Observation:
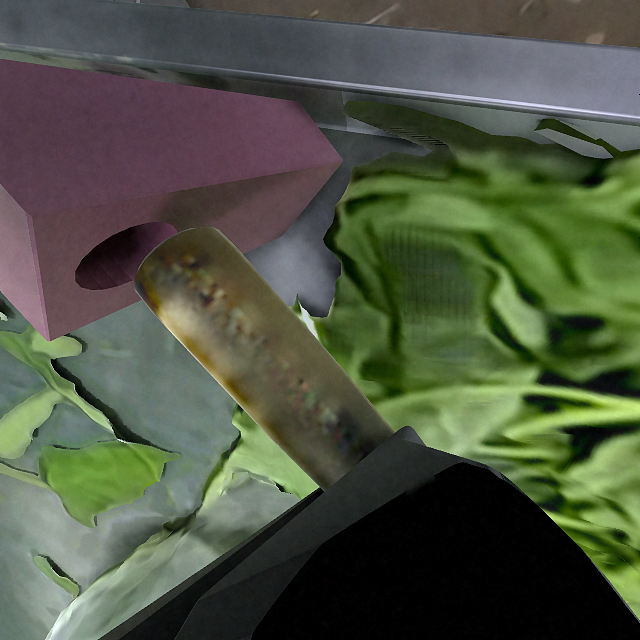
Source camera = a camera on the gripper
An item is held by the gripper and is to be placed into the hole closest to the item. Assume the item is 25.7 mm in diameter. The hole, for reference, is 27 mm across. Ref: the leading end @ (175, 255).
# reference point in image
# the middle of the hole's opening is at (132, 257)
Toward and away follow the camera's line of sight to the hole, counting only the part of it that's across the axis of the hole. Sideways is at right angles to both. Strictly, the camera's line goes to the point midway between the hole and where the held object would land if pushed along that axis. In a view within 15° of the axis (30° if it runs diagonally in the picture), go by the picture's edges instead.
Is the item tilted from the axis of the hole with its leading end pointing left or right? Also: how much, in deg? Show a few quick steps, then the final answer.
Leading end at (175, 255)
50 mm back along its center line: (305, 399)
If it were straight, that would be at (301, 403)
The difference has a component of 5.4 px right
At about 3.83 px/mm, that's 5.4 / 3.83 = 1.4 mm
Its back end leans asin(1.4 / 50) = 2° that way, so its leading end points left
Answer: 2° left

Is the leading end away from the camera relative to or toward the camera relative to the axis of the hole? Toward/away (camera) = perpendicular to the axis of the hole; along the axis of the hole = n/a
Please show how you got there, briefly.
Leading end at (175, 255), hole at (132, 257)
Gap along the axis ≈ 8.4 mm
Pushed straight in, it lands at (152, 228)
Its miss has a component of 14.0 px toward the camera
Scale that way ≈ 1.95 px/mm
Offset = 14.0 / 1.95 = 7.2 mm
Answer: Toward
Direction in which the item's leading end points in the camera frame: [-0.65, -0.75, -0.09]
